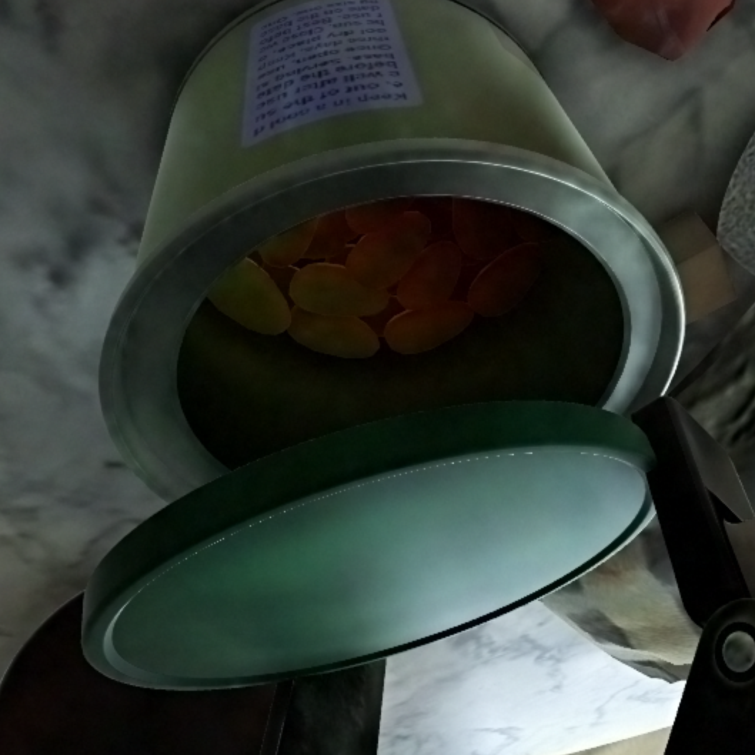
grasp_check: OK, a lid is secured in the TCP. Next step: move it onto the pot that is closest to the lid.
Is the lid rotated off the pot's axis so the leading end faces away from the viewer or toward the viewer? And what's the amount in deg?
toward, 10°
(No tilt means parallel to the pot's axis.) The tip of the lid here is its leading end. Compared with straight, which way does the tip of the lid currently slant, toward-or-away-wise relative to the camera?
Toward the camera
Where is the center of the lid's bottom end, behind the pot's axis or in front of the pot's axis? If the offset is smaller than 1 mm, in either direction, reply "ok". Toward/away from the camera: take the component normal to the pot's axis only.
behind
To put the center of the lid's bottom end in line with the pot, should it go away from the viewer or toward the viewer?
toward
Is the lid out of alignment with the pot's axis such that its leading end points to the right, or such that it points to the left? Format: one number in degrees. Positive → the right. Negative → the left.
-4
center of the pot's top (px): [420, 402]
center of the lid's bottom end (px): [398, 549]
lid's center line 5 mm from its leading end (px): [405, 580]
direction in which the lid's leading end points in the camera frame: [-0.29, -0.75, 0.59]
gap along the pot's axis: 9.5 mm
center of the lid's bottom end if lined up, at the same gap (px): [430, 453]
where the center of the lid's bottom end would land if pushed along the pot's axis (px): [391, 499]
